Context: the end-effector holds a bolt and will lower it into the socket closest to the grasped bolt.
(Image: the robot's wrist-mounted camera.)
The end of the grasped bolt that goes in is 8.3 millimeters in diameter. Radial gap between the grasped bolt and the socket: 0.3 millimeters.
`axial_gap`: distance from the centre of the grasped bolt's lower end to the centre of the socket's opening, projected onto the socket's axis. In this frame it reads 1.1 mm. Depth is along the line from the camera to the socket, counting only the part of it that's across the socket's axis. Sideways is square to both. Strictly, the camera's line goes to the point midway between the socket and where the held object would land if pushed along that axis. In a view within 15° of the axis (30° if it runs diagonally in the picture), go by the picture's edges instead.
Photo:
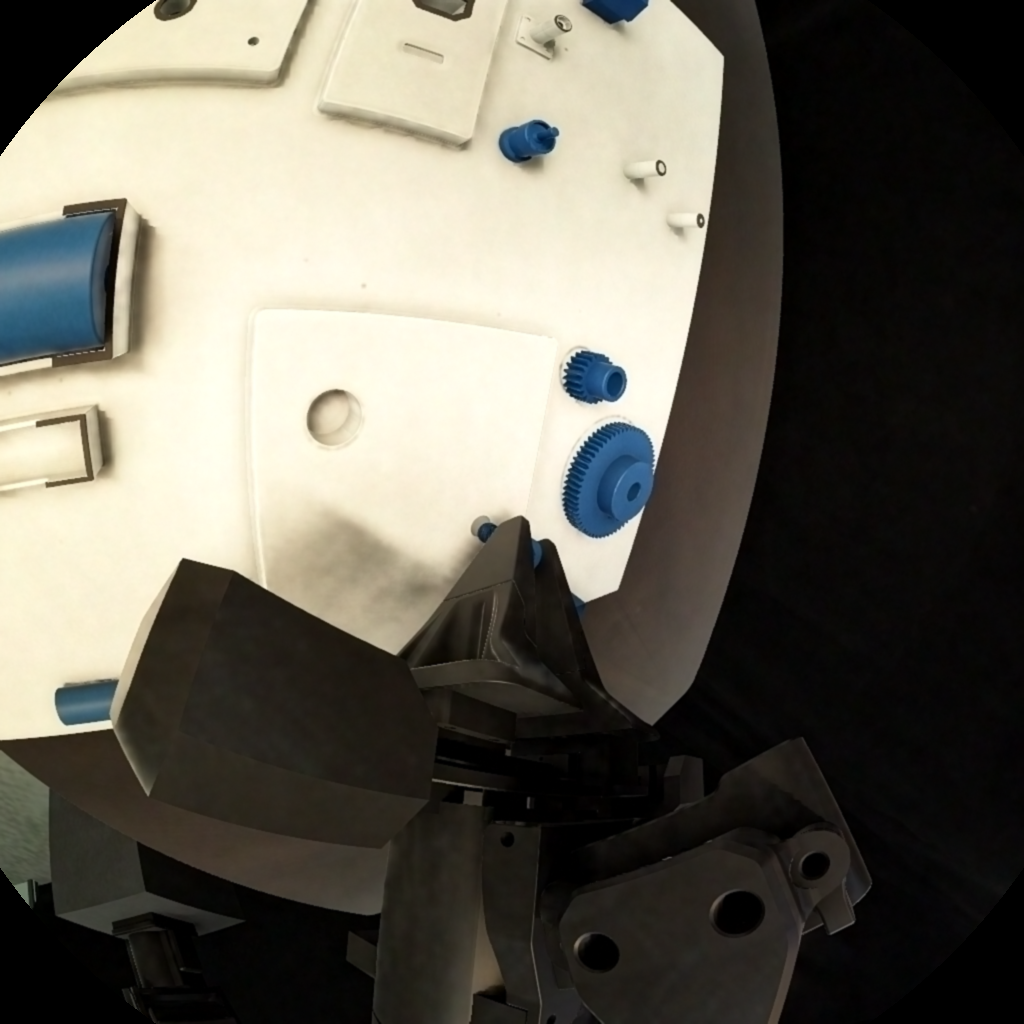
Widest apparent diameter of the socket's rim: 23 px
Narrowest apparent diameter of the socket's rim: 17 px
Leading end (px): (486, 532)
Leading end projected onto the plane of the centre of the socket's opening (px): (485, 530)
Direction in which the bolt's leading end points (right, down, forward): [-0.54, -0.27, 0.80]
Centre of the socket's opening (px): (480, 526)
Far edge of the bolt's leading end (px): (493, 537)

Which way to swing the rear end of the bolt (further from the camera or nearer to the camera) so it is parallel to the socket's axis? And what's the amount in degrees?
Further, 9.9 degrees

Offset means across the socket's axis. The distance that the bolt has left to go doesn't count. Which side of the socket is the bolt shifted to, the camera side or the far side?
The far side, 3.3 mm.

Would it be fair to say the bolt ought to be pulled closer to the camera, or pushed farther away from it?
pulled
